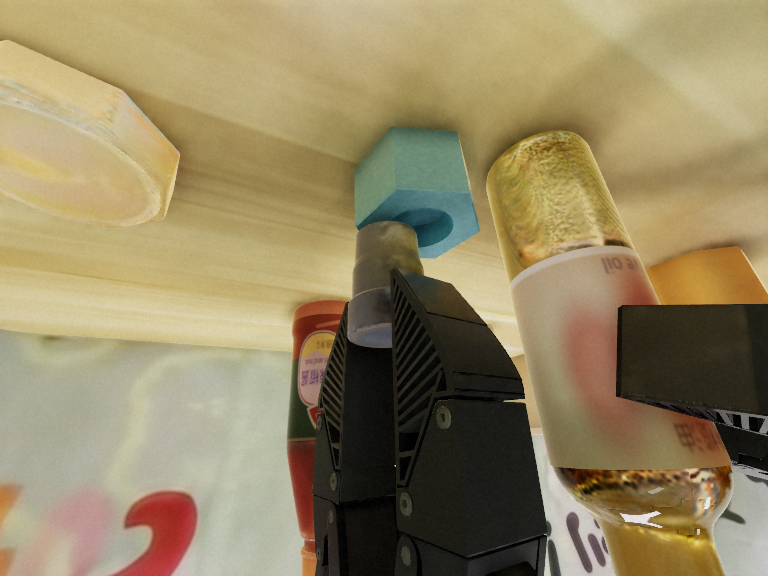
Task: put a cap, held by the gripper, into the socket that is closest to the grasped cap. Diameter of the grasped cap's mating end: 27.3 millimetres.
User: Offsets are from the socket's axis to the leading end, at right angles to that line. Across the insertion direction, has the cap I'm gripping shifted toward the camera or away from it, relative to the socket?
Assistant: It has shifted away from the camera.
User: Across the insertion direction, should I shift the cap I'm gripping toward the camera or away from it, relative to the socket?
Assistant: I should shift it toward the camera.
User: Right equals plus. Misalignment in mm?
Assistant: -14.5 mm
